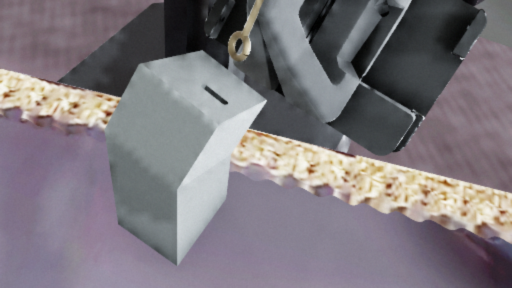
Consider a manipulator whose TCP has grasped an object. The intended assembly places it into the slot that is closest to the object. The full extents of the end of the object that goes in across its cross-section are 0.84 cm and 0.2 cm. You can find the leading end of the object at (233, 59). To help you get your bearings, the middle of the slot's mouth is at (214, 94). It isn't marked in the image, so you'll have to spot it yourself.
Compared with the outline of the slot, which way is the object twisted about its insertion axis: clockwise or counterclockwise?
It's twisted clockwise.
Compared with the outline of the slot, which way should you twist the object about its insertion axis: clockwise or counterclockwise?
Twist it counterclockwise.
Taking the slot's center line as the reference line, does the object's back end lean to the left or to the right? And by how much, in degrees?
left, 6 deg
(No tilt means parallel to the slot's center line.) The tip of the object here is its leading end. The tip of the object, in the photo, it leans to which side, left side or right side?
right
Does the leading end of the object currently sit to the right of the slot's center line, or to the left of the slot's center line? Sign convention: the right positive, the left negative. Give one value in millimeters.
-0.7
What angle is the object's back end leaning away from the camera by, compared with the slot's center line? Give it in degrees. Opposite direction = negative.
-5
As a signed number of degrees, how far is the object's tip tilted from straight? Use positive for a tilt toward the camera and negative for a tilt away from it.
-5°
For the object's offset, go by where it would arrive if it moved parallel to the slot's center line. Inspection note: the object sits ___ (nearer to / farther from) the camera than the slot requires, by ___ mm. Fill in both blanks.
Nearer to, 4.4 mm
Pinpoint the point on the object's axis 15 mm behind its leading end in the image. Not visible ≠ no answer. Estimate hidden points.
(255, 11)
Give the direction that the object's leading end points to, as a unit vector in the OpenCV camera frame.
[-0.42, 0.76, 0.50]
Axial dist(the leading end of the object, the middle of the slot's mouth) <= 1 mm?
no
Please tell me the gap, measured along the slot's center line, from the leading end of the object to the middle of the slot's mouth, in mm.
13.8 mm
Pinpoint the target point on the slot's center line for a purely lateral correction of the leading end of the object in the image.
(237, 56)
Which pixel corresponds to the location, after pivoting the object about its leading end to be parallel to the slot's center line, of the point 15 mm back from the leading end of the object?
(261, 13)
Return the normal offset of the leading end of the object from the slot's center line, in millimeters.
4.5 mm
